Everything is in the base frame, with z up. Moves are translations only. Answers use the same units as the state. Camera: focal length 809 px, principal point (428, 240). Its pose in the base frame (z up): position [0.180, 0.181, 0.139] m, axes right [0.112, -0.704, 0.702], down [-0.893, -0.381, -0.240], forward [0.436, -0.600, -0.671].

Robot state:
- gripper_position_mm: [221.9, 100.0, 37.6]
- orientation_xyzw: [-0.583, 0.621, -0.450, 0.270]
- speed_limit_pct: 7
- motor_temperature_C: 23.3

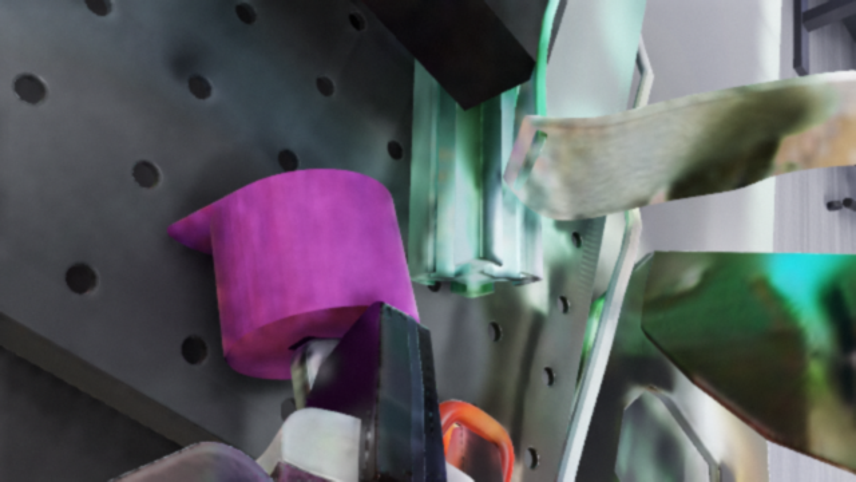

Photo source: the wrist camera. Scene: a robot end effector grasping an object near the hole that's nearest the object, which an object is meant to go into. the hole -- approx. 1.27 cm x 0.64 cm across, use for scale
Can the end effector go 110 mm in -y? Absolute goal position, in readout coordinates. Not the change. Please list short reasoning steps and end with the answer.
Now at [221.9, 100.0, 37.6]
Move by [0.0, -110.0, 0.0]
x: 221.9 + 0.0 = 221.9
y: 100.0 - 110.0 = -10.0
z: 37.6 + 0.0 = 37.6
Final answer: [221.9, -10.0, 37.6]
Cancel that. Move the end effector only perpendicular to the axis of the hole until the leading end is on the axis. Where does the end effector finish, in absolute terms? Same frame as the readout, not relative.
[221.9, 95.8, 33.3]
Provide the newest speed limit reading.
7%
